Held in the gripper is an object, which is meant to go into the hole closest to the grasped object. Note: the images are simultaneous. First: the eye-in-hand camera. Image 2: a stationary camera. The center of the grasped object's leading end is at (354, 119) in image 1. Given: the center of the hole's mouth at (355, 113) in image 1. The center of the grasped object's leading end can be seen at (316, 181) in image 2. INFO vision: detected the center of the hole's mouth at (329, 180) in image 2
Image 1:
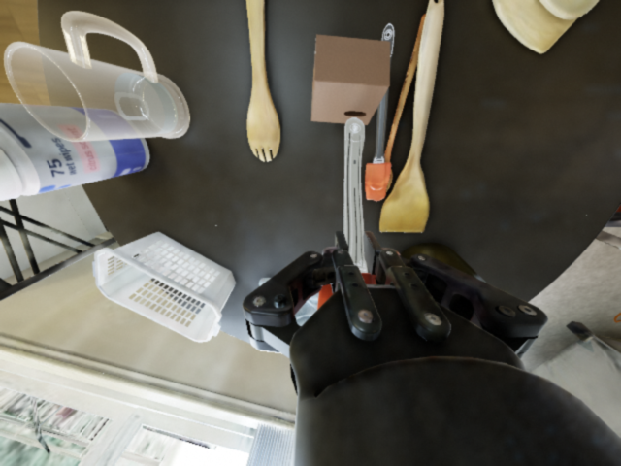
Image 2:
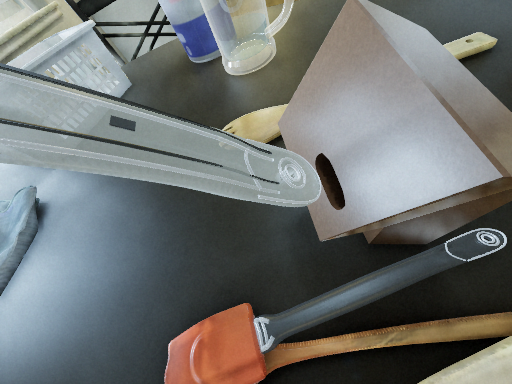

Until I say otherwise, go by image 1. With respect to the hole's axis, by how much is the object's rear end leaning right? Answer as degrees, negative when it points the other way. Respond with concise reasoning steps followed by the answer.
Leading end at (354, 119)
50 mm back along its center line: (354, 154)
If it were straight, that would be at (353, 161)
The difference has a component of 0.4 px right
At about 0.92 px/mm, that's 0.4 / 0.92 = 0.4 mm
Its rear end leans asin(0.4 / 50) = 0° that way
Answer: 0

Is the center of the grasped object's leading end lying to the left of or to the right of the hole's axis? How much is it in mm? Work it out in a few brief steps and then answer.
Leading end at (354, 119), hole at (355, 113)
Gap along the axis ≈ 5.8 mm
Pushed straight in, it lands at (354, 114)
Its miss has a component of 0.5 px left
Scale that way ≈ 0.89 px/mm
Offset = 0.5 / 0.89 = 0.6 mm
Answer: Left, 0.6 mm

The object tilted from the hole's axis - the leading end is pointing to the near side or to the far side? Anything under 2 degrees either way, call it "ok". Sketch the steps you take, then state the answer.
If it were straight, the object would be seen about 55° from end-on
It's seen about 41° from end-on
Its rear end leans 55 - 41 = 14° to the near side, so its leading end points to the far side
Answer: Far side
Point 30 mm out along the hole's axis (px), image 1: (354, 138)
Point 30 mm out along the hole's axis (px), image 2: (263, 184)
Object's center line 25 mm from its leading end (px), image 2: (268, 172)
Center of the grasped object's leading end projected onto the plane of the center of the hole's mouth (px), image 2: (327, 180)

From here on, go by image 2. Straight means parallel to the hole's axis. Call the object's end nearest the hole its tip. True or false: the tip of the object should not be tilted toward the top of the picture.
False

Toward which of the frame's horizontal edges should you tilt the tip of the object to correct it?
Toward the top edge

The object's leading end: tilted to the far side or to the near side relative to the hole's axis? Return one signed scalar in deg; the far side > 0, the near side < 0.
11

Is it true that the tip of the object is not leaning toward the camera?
Yes
